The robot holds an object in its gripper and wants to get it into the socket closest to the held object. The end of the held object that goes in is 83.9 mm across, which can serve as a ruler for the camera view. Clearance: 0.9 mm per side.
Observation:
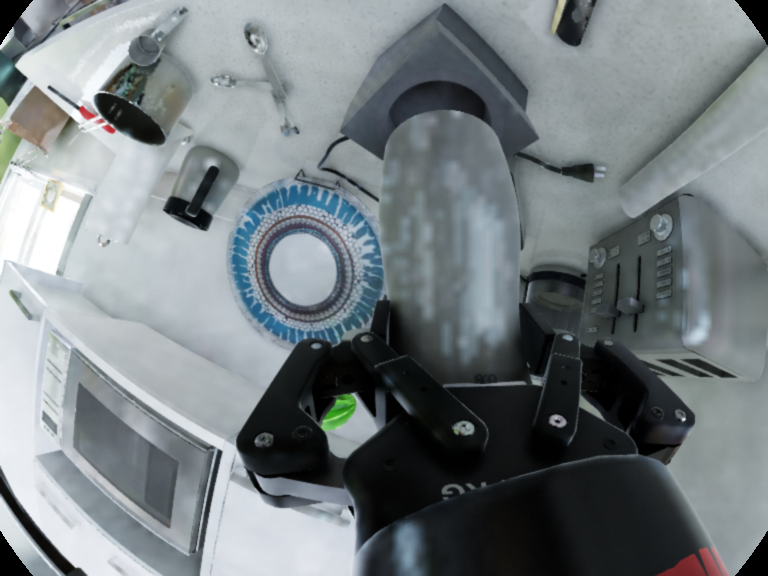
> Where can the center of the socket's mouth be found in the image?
(439, 127)

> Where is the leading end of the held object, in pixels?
(442, 151)

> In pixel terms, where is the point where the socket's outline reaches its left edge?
(387, 133)

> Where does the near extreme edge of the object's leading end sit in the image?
(437, 108)

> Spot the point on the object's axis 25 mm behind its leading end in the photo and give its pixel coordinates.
(445, 178)

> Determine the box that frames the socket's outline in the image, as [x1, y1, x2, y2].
[386, 80, 491, 167]

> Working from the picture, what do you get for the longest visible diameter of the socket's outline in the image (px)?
105

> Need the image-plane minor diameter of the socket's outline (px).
87

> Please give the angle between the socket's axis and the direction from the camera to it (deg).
31

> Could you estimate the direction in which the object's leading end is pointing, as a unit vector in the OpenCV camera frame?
[0.03, -0.94, 0.33]

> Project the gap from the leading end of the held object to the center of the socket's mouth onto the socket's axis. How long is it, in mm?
43.8 mm

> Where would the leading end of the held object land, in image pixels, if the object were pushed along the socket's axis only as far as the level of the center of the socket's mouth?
(439, 121)

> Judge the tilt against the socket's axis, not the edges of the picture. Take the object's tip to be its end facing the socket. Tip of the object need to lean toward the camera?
No

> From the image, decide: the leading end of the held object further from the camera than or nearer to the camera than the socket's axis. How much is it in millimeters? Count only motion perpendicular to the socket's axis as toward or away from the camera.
6.1 mm nearer
